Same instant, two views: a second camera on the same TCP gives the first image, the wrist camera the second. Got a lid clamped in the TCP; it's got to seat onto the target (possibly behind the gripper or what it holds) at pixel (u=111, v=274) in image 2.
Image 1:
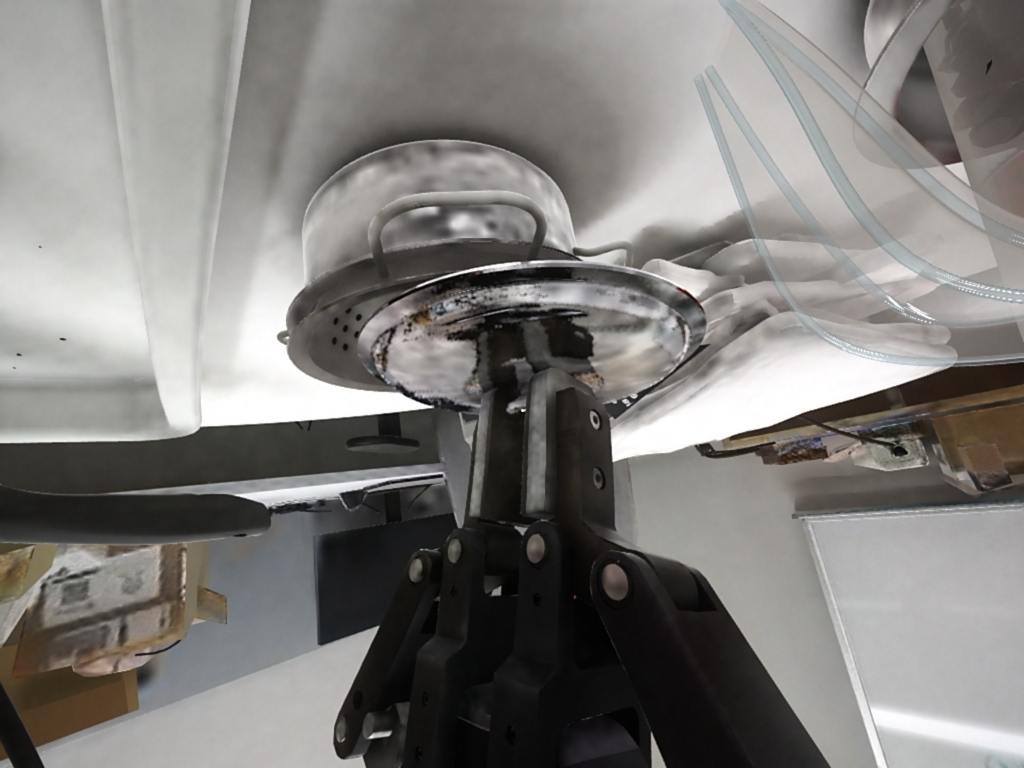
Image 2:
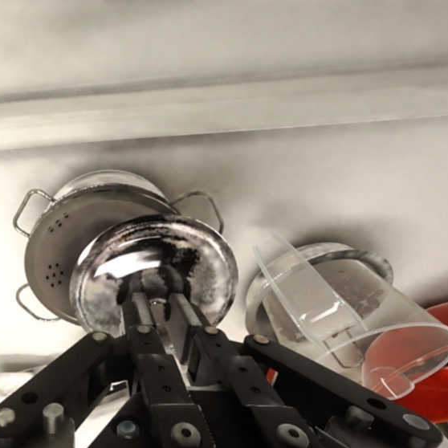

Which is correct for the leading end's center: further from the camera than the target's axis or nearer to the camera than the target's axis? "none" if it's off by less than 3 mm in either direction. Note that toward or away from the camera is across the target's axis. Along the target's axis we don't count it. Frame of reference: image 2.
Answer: Further
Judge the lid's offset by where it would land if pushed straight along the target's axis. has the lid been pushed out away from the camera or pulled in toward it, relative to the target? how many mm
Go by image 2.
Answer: pushed out away from the camera, 12 mm
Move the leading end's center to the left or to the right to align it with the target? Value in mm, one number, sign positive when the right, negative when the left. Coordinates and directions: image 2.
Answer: -23
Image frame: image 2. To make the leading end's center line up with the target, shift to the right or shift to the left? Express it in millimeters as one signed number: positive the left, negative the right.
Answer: 23
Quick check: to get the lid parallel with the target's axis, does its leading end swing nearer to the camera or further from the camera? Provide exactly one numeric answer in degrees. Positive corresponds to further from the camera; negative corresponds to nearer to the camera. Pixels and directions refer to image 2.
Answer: -8
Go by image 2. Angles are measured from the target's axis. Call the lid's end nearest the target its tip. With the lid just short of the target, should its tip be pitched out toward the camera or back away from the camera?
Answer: Out toward the camera
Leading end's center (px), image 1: (529, 357)
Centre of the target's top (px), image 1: (458, 351)
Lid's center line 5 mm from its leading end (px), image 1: (530, 373)
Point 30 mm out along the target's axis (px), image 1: (470, 441)
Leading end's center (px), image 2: (152, 295)
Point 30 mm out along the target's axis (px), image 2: (113, 310)
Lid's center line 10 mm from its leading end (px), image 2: (155, 305)
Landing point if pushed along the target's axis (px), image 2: (150, 284)
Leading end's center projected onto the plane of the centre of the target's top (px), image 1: (524, 327)
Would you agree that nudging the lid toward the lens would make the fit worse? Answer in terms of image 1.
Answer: Yes
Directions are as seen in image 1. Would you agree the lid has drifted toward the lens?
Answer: Yes
